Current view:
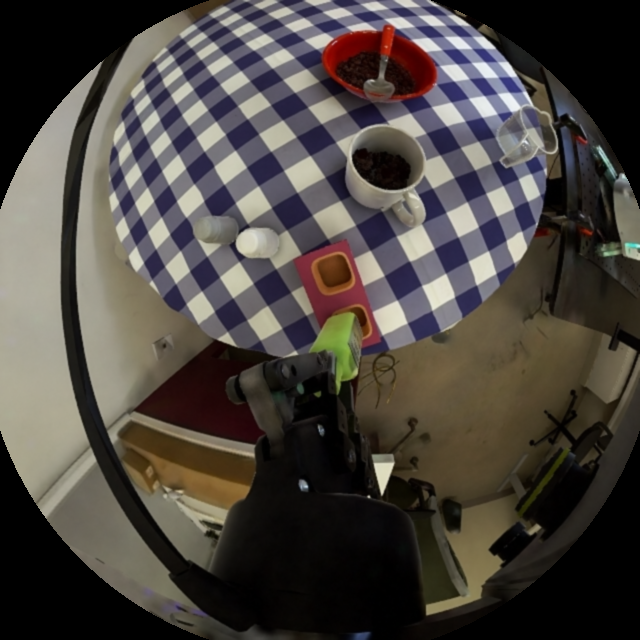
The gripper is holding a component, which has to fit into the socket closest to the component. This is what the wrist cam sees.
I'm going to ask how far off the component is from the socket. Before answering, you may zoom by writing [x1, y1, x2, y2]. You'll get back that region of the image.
[280, 290, 380, 390]
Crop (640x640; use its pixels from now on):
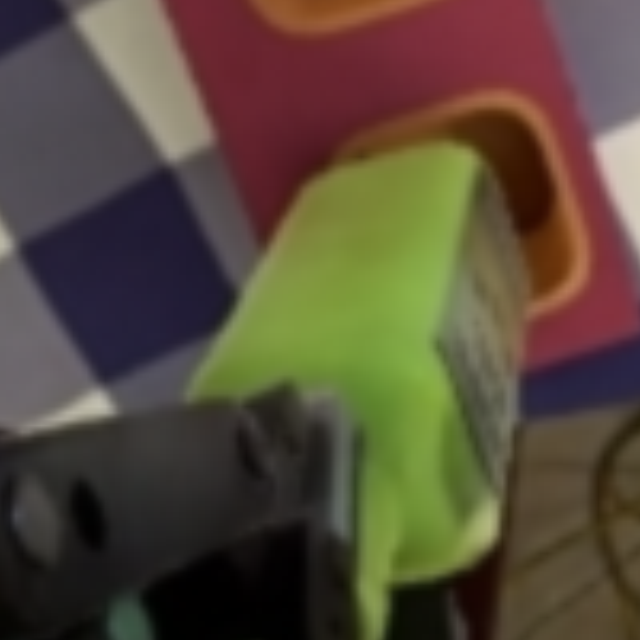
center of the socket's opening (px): (460, 222)
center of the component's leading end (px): (414, 249)
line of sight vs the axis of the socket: 19°
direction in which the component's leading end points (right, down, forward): [0.23, -0.37, 0.90]
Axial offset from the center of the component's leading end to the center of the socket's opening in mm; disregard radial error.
Hard to tell at this size: about 0 to 23 mm. A closer look would help.
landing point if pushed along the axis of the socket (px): (414, 229)
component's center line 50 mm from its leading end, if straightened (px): (416, 359)
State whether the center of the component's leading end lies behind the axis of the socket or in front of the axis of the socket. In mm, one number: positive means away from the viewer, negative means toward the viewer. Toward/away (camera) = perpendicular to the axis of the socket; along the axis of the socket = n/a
0.9
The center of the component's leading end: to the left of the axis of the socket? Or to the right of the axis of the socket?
left
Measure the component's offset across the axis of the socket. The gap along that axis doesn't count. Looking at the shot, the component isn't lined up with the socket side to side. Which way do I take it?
Right
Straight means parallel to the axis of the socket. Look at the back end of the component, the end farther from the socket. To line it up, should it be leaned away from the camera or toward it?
Toward it
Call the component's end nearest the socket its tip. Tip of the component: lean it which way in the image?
Left
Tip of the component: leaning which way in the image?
Right
